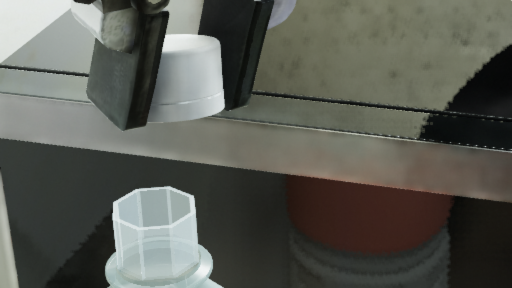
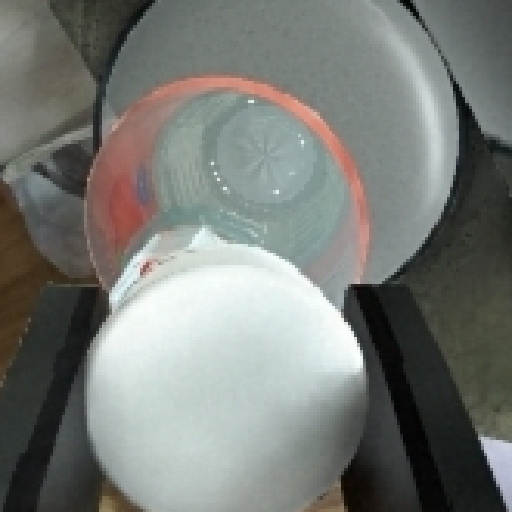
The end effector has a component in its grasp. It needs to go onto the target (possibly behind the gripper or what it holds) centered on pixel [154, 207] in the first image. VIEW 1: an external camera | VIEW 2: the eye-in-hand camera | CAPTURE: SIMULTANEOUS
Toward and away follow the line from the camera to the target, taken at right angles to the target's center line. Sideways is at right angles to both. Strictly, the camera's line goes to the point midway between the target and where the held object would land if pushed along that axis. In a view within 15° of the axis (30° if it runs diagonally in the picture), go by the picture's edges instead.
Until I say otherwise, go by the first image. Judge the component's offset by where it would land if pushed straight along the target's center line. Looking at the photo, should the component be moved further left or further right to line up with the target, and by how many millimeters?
Further left, 7 mm
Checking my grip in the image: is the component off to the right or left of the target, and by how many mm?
Right, 7 mm
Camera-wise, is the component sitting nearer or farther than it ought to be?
farther
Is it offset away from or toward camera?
Away
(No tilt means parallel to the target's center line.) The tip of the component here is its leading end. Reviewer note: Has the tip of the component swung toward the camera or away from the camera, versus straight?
The tip has swung 13° toward the camera.
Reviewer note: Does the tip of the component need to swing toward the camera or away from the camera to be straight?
The tip needs to swing 13° away from the camera.
